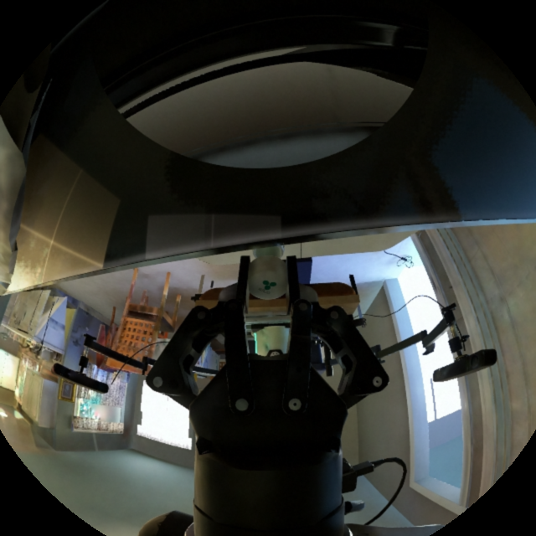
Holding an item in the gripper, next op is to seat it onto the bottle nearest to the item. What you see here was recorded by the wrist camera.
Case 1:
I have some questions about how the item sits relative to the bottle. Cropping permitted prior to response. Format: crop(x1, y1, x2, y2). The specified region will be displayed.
crop(210, 210, 310, 310)
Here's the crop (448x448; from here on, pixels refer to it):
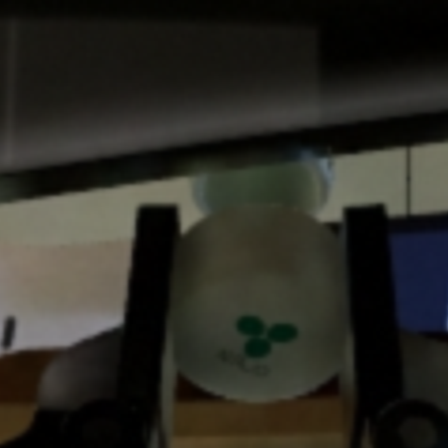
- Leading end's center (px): (258, 268)
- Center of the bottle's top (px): (260, 193)
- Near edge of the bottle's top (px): (260, 146)
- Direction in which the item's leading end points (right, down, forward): [-0.01, -0.67, 0.74]
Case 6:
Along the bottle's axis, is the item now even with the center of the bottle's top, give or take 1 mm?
No
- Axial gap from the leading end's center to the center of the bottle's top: 16 mm
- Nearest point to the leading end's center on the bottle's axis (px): (261, 269)
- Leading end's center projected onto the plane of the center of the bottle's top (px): (258, 192)
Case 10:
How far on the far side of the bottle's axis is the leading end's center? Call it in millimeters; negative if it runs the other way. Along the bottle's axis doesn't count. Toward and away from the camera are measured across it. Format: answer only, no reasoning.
0
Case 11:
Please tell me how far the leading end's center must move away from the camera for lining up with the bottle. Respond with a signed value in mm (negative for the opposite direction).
0
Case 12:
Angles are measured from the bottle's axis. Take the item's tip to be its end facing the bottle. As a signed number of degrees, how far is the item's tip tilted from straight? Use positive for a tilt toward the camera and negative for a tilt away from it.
-13°
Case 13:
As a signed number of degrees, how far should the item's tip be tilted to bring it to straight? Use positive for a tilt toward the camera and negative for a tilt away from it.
+13°
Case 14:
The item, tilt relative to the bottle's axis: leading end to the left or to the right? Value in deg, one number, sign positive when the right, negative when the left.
0
